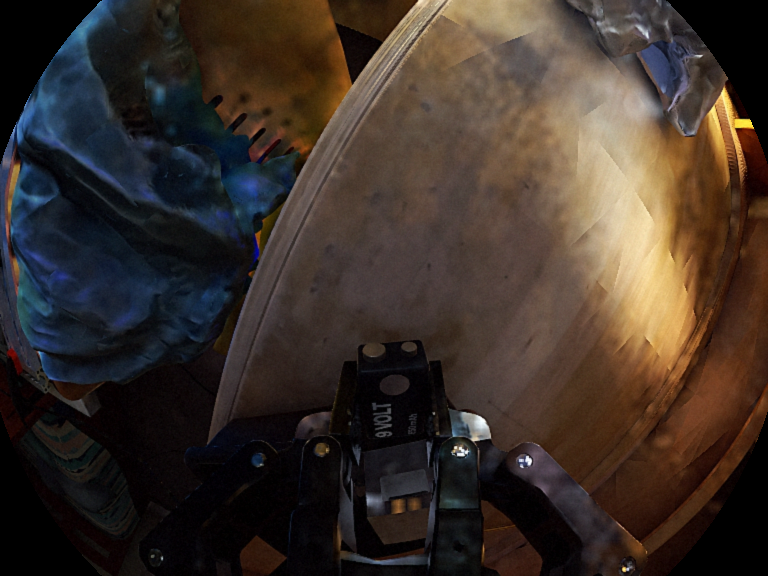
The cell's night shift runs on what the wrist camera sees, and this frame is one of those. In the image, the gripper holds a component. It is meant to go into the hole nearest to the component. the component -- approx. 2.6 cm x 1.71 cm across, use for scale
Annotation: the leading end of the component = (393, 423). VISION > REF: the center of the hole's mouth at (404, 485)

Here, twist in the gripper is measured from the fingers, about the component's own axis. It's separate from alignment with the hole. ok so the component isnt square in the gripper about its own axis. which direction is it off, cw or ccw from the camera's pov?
ccw

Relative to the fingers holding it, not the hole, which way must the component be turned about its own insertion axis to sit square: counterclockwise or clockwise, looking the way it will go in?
Clockwise

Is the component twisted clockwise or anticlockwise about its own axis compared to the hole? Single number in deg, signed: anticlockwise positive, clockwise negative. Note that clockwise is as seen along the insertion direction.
-1

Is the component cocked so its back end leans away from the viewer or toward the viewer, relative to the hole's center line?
Toward

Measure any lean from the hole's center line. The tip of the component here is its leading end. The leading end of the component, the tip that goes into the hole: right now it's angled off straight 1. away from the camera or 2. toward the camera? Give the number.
1

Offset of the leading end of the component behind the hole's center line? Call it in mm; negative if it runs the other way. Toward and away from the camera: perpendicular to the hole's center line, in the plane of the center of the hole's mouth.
+6.1

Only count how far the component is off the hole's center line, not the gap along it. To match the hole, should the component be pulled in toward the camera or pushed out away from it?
Pulled in

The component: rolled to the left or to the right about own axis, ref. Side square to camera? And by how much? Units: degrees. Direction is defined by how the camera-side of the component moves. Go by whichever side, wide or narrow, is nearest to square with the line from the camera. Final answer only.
5 deg right

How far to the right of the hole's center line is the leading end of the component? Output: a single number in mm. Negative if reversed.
+2.9

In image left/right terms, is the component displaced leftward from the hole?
No
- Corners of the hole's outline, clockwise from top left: (379, 476), (424, 468), (430, 492), (382, 501)
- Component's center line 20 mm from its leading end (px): (393, 397)
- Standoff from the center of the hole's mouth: 48.7 mm
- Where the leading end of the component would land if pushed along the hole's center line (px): (406, 475)
